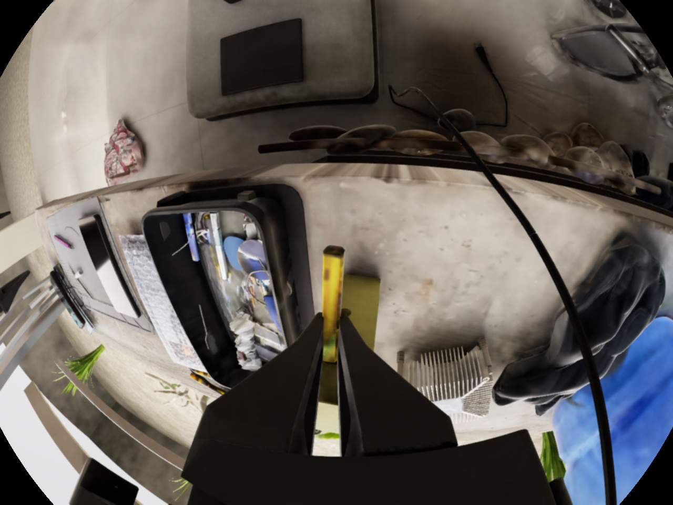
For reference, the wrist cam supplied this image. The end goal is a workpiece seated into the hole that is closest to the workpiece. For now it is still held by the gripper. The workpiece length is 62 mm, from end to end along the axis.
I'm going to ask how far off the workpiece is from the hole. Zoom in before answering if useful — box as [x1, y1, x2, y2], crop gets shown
[280, 300, 380, 400]
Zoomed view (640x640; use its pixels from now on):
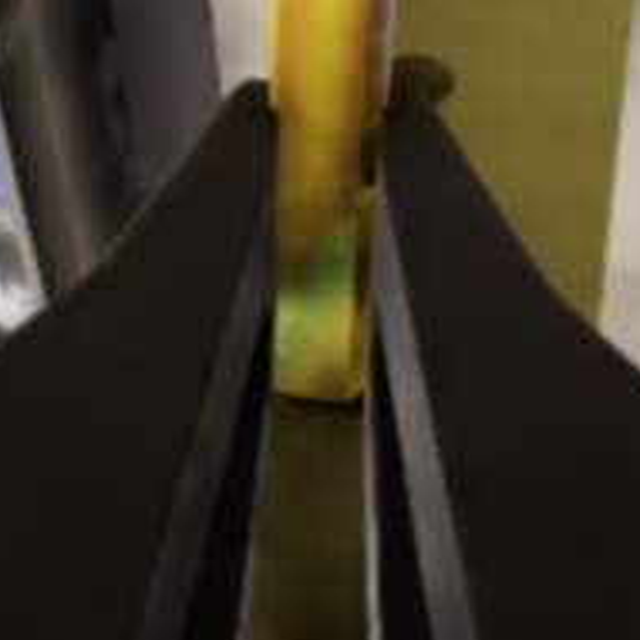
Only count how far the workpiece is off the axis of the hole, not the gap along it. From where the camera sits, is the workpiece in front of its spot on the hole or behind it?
in front
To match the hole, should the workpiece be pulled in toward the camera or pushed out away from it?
Pushed out
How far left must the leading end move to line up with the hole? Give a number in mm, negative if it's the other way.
-1.6
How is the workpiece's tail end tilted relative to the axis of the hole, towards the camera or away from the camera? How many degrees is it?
1° towards
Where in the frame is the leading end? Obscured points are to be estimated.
[318, 374]
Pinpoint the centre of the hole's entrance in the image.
[338, 374]
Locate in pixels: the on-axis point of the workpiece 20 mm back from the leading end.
[324, 200]
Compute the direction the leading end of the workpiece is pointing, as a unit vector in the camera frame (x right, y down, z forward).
[-0.04, 0.87, 0.48]
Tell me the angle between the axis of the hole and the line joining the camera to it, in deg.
39
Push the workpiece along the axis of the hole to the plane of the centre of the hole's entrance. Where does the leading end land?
[318, 389]
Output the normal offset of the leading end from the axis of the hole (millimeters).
2.3
